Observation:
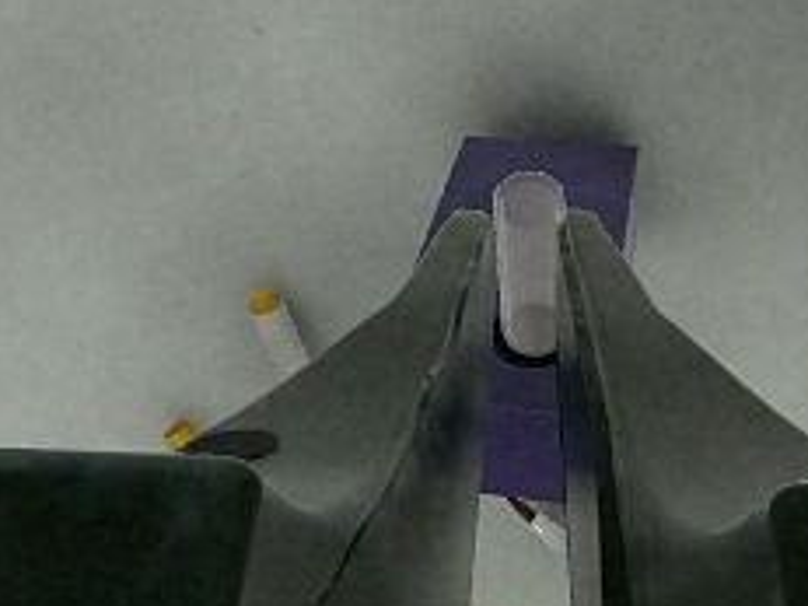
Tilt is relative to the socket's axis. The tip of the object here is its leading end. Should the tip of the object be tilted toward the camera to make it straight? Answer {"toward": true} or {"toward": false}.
{"toward": true}
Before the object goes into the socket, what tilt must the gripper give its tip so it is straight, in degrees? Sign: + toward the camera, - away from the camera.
+19°
